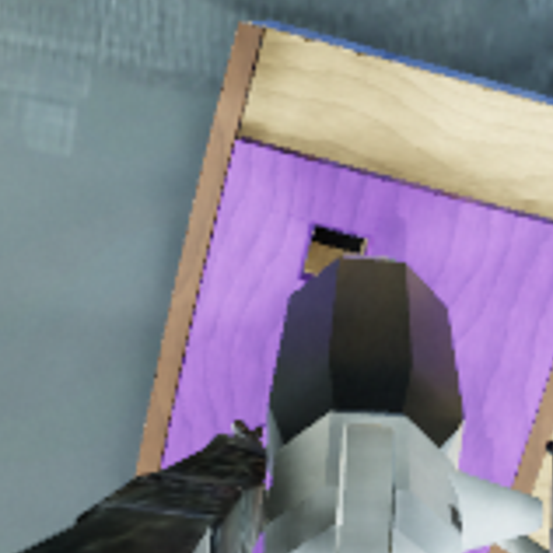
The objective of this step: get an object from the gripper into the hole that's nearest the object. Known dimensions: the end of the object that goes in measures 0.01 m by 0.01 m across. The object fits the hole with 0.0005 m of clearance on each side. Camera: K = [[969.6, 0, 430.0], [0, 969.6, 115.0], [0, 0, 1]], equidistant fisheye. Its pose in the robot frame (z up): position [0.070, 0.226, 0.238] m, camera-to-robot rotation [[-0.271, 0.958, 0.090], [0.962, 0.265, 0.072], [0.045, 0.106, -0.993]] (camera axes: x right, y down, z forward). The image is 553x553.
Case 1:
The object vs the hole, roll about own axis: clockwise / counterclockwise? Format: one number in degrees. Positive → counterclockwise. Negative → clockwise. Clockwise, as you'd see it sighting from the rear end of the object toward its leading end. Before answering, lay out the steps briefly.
Across its leading end, its midline runs from [346, 271] to [389, 274]
Matched to the hole, that would run from [347, 267] to [389, 277]
So it's rolled about 11° counterclockwise
Final answer: 11
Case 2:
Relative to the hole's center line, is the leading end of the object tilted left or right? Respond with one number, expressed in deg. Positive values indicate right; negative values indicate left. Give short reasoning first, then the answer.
Leading end at [368, 272]
50 mm back along its center line: [364, 413]
If it were straight, that would be at [361, 367]
The difference has a component of 1.3 px right
At about 7.17 px/mm, that's 1.3 / 7.17 = 0.2 mm
Its rear end leans asin(0.2 / 50) = 0° that way
Final answer: 0
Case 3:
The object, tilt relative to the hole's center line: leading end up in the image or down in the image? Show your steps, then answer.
Leading end at [368, 272]
50 mm back along its center line: [364, 413]
If it were straight, that would be at [361, 367]
The difference has a component of 47.0 px down in the image
At about 6.55 px/mm, that's 47.0 / 6.55 = 7.2 mm
Its rear end leans asin(7.2 / 50) = 8° that way, so its leading end points up in the image
Final answer: Up
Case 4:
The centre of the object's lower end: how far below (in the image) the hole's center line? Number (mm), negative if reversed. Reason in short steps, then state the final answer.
Leading end at [368, 272], hole at [334, 259]
Gap along the axis ≈ 8.4 mm
Pushed straight in, it lands at [368, 261]
Its miss has a component of 1.9 px down in the image
Scale that way ≈ 4.91 px/mm
Offset = 1.9 / 4.91 = 0.4 mm
Final answer: 0.4
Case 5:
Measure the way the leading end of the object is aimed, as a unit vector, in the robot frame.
[-0.14, -0.04, -0.99]
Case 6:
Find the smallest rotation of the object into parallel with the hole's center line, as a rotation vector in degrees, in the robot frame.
[2, -8, 0]
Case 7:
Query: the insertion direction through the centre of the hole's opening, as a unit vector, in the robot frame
[0.00, 0.00, -1.00]
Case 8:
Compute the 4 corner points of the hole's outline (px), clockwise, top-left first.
[312, 223], [370, 239], [355, 294], [298, 279]
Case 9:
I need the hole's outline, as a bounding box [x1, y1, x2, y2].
[298, 223, 370, 294]
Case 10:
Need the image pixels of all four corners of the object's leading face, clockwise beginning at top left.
[348, 251], [391, 254], [387, 293], [345, 290]
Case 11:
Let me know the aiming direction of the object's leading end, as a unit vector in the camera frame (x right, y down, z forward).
[-0.05, -0.25, 0.97]
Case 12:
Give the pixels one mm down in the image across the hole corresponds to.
4.9
